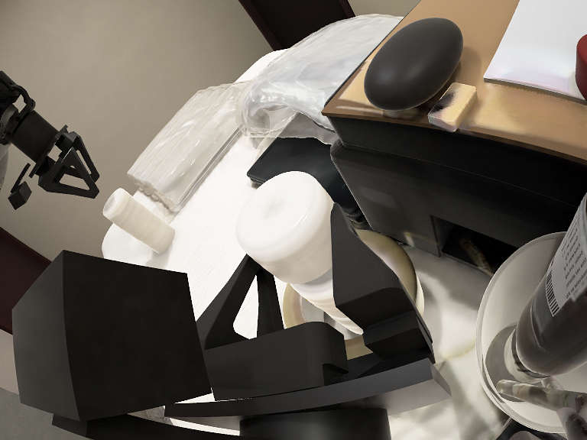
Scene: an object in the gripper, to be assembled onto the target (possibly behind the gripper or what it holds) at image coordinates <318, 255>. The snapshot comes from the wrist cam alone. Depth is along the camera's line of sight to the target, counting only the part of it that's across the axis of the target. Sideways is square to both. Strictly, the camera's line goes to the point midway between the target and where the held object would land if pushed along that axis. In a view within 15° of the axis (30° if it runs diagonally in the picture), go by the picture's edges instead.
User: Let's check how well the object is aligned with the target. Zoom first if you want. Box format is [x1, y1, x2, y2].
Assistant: [230, 180, 380, 330]
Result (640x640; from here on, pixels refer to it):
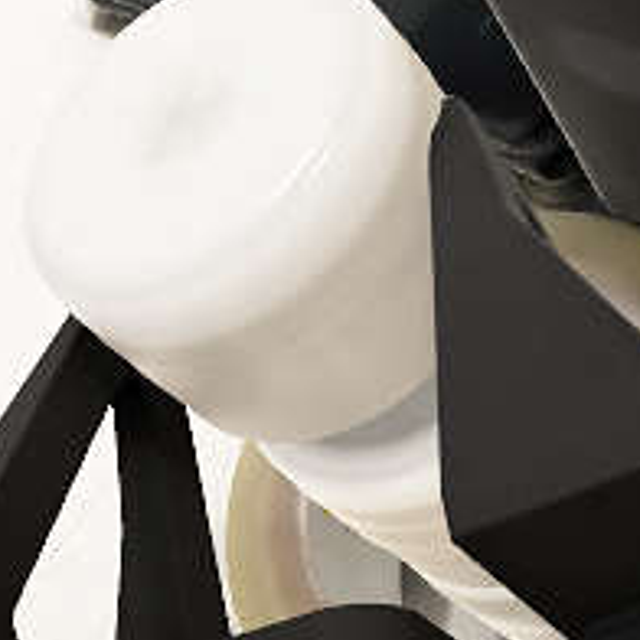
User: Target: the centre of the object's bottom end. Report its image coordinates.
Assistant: (324, 263)
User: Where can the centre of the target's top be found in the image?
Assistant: (378, 321)
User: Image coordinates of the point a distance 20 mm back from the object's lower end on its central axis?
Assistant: (245, 182)
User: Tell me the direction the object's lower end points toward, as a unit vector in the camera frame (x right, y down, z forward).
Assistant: [0.53, 0.56, 0.64]
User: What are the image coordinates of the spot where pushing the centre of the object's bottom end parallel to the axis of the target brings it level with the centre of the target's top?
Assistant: (380, 321)
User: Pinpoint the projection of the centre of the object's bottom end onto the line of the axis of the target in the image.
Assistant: (323, 263)
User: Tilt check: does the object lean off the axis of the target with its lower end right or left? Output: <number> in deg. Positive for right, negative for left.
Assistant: 0.6
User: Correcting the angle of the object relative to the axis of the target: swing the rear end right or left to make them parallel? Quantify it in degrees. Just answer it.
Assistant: right, 0.6 degrees
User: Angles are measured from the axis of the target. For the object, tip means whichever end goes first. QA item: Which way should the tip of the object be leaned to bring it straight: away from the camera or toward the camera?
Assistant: The tip should be leaned 3.7° away from the camera.
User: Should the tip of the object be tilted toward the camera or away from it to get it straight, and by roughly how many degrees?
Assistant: Away from the camera, 3.7°
